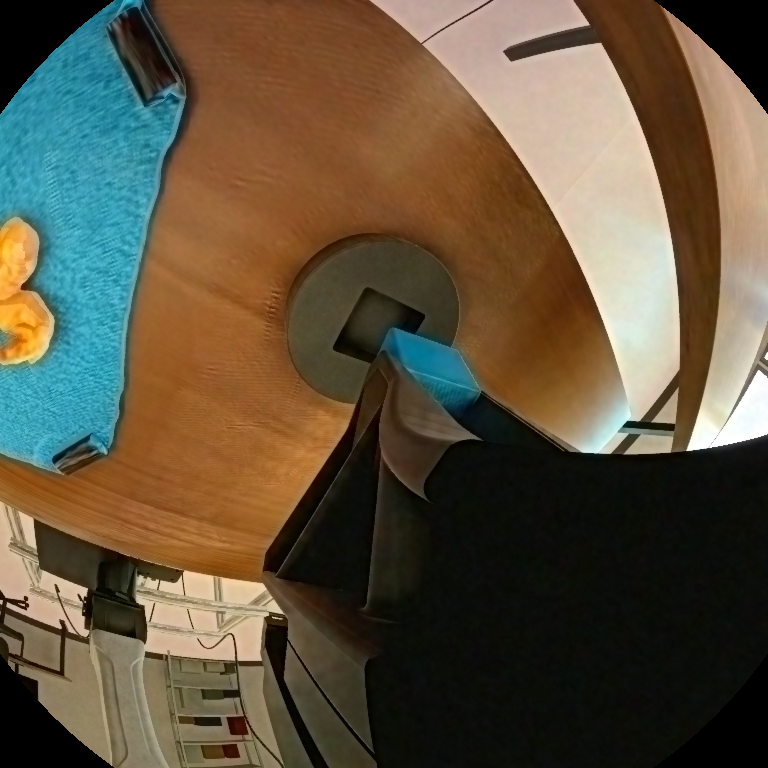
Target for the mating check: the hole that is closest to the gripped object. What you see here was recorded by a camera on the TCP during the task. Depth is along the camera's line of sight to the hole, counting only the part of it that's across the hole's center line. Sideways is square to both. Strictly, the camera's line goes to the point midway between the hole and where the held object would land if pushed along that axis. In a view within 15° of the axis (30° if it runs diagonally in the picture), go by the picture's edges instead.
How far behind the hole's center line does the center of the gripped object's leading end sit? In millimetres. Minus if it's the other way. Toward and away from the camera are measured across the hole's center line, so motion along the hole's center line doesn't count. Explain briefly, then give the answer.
Leading end at (410, 367), hole at (380, 331)
Gap along the axis ≈ 28.9 mm
Pushed straight in, it lands at (386, 335)
Its miss has a component of 7.2 px away from the viewer
Scale that way ≈ 1.81 px/mm
Offset = 7.2 / 1.81 = 4.0 mm
So: +4.0
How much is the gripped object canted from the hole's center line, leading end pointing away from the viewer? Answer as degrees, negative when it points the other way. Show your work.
Leading end at (410, 367)
10 mm back along its center line: (415, 382)
If it were straight, that would be at (420, 381)
The difference has a component of 2.8 px toward the viewer
At about 1.96 px/mm, that's 2.8 / 1.96 = 1.4 mm
Its back end leans asin(1.4 / 10) = 8° that way, so its leading end points away from the viewer
So: +8
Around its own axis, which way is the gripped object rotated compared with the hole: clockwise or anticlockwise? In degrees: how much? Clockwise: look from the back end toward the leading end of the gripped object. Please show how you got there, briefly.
Across its leading end, its midline runs from (375, 357) to (442, 378)
Matched to the hole, that would run from (378, 352) to (440, 382)
So it's rolled about 8° anticlockwise
So: 8° anticlockwise
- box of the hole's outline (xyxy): [331, 285, 426, 370]
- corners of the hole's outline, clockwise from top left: (365, 285), (426, 315), (391, 370), (331, 349)
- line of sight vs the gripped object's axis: 33°
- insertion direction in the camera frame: [-0.32, -0.56, 0.76]
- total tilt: 13°
